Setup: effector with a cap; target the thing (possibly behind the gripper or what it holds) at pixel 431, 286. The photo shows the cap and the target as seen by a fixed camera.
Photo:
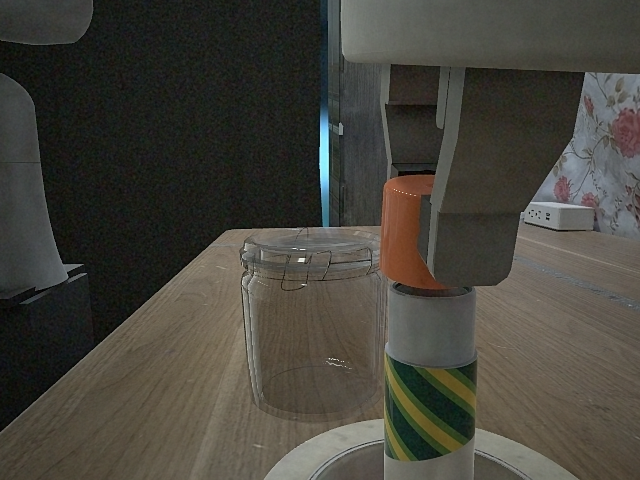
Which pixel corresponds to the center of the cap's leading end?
(426,268)

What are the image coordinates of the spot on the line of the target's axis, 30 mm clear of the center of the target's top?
(433,180)

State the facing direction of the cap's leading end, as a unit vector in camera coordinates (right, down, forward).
[-0.01, 0.93, 0.35]

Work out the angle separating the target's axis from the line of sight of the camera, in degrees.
76

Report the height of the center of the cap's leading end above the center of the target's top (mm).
5.2

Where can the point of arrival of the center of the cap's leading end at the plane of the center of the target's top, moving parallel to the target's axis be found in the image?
(425,286)

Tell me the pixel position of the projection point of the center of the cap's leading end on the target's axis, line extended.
(431,268)

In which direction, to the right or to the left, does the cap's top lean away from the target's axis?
Right

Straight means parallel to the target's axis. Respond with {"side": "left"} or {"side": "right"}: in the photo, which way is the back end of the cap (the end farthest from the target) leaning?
{"side": "right"}

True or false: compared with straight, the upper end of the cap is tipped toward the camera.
True

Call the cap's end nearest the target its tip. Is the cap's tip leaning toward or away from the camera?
It's leaning away from the camera.
